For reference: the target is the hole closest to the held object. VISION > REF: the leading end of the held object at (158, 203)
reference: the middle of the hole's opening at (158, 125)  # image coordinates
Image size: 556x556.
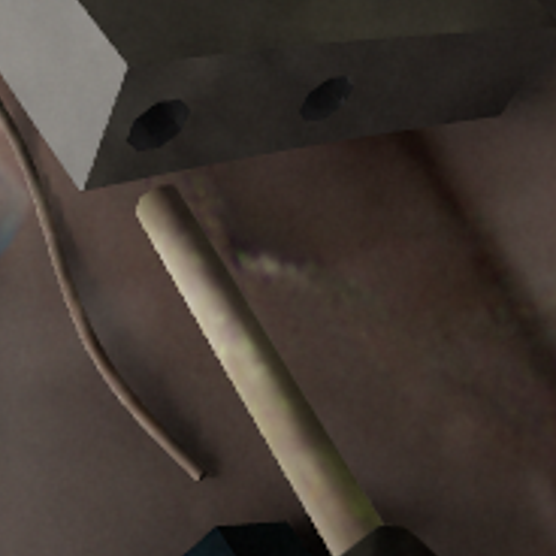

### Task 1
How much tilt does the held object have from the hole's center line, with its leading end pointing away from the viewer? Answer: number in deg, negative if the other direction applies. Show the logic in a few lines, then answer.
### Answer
If it were straight, the held object would be seen about 59° from end-on
It's seen about 49° from end-on
Its back end leans 59 - 49 = 10° toward the viewer, so its leading end points away from the viewer
Answer: 10
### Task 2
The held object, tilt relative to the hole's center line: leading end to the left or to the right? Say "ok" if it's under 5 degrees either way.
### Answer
ok
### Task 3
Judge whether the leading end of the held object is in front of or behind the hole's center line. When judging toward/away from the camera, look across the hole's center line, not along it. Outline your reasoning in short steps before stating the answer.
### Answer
Leading end at (158, 203), hole at (158, 125)
Gap along the axis ≈ 5.4 mm
Pushed straight in, it lands at (135, 170)
Its miss has a component of 22.4 px away from the viewer
Scale that way ≈ 4.97 px/mm
Offset = 22.4 / 4.97 = 4.5 mm
Answer: Behind
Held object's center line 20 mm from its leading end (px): (235, 332)
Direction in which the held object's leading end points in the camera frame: [-0.47, -0.80, 0.38]
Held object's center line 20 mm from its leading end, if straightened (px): (255, 339)
